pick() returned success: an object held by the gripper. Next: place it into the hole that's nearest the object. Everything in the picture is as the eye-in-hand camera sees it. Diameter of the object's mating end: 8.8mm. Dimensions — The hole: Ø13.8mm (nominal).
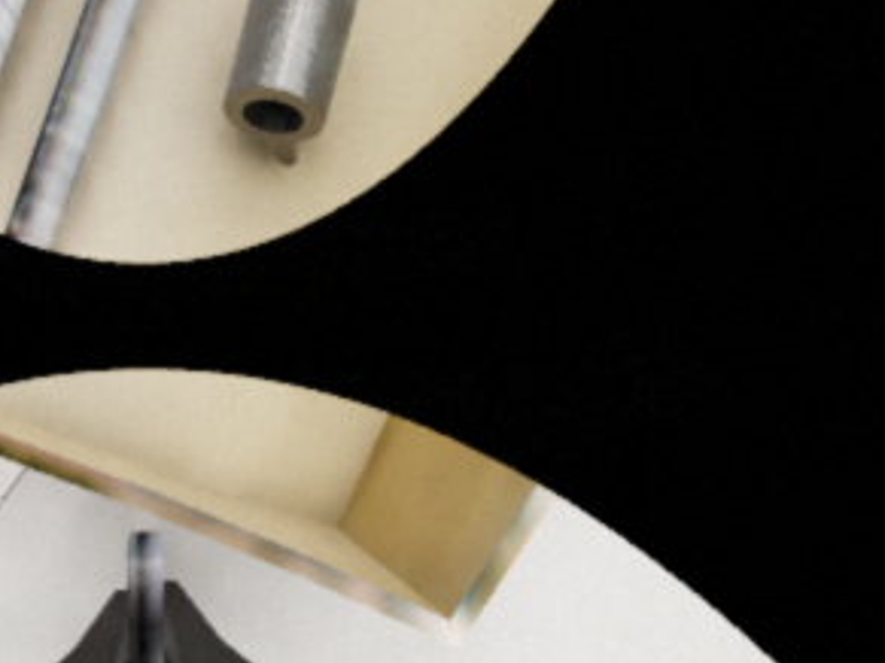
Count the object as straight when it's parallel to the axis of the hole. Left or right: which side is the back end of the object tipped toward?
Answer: Right
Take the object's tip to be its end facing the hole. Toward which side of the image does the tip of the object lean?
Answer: Left
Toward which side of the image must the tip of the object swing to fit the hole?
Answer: Right
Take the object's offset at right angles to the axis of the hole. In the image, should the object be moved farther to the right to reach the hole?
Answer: Yes
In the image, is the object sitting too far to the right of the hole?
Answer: No
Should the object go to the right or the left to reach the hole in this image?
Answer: The right
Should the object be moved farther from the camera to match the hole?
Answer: Yes
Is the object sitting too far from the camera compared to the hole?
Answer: No
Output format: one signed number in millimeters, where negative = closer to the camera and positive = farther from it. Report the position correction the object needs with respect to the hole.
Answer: 8
